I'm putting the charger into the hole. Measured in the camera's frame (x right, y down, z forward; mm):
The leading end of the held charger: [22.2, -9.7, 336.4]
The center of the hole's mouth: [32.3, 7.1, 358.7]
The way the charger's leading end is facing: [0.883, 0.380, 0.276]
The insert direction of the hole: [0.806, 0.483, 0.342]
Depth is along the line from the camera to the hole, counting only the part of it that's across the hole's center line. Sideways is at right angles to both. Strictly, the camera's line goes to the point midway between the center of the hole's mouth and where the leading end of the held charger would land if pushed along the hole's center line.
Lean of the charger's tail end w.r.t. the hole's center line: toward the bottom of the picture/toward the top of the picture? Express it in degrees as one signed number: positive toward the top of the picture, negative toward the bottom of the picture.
-8
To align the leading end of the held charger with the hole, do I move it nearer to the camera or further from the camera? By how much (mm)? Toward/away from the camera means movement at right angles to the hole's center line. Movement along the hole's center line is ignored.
further, 14.6 mm
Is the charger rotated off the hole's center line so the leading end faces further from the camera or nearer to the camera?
nearer
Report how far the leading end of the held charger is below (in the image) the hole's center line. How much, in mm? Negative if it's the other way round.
-9.9
